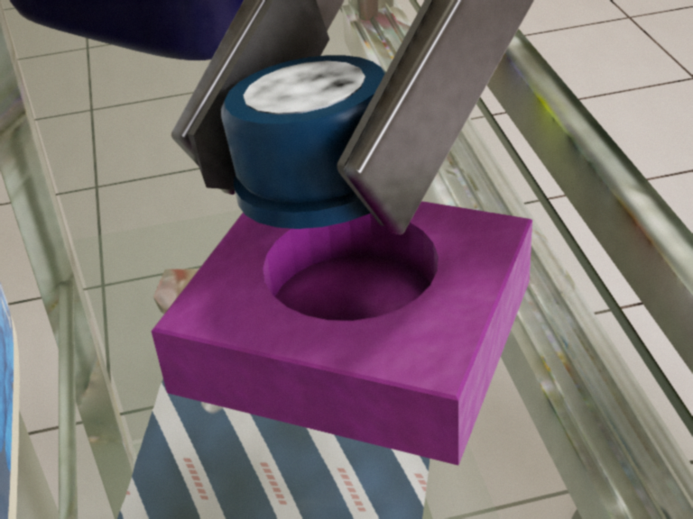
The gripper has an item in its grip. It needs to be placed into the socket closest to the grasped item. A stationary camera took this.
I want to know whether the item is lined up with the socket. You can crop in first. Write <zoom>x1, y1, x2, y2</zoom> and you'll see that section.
<zoom>150, 50, 500, 400</zoom>
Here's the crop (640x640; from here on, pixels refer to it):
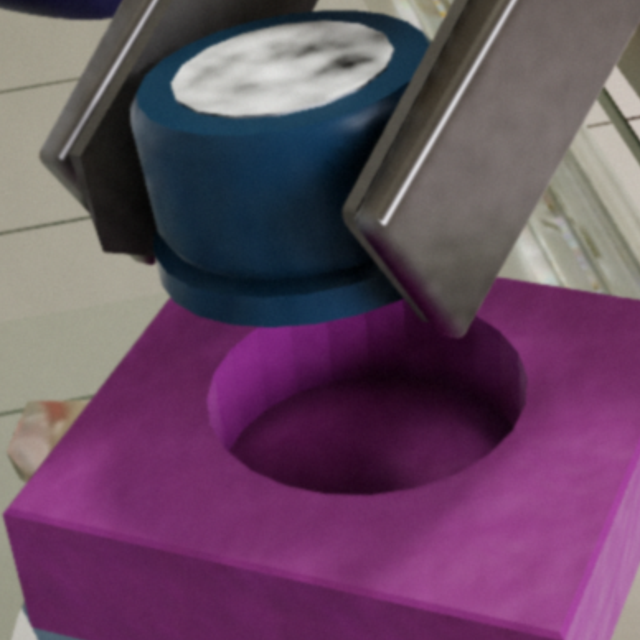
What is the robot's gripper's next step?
Tilt the item's top 5° right and 6° closer to the camera, pivoting on its leading end. Move the item 4.8 mm right and 2.5 mm closer to the camera. Then guide it straight in.
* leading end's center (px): (316, 242)
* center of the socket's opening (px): (366, 388)
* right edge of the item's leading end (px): (475, 215)
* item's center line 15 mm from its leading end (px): (296, 139)
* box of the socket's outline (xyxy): [206, 294, 527, 495]
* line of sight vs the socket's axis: 52°
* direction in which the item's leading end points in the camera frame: [0.16, 0.83, 0.53]
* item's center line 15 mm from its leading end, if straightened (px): (306, 144)
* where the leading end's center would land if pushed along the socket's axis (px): (330, 380)
